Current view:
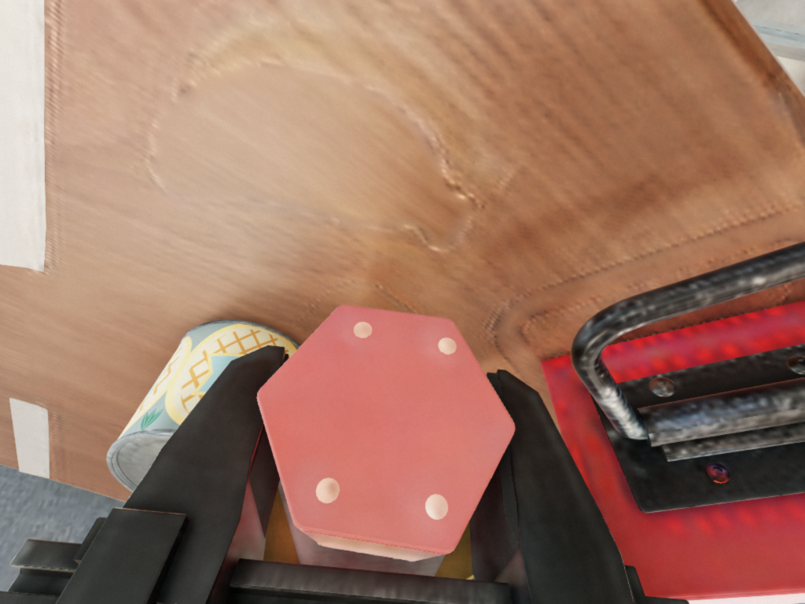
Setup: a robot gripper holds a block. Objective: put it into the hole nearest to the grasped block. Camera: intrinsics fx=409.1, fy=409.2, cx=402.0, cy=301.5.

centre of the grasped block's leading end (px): [378, 464]
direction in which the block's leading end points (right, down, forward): [-0.09, 0.55, 0.83]
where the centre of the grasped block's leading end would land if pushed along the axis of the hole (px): [377, 467]
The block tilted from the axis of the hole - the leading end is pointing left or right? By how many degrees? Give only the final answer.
right, 1°
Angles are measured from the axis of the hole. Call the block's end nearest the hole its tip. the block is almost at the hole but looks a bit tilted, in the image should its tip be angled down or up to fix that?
its tip should be angled down.
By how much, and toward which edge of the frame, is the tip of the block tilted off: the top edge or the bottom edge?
3° toward the top edge
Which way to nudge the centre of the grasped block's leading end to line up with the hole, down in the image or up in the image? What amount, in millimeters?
0 mm
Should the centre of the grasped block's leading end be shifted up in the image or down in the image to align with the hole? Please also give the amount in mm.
0 mm
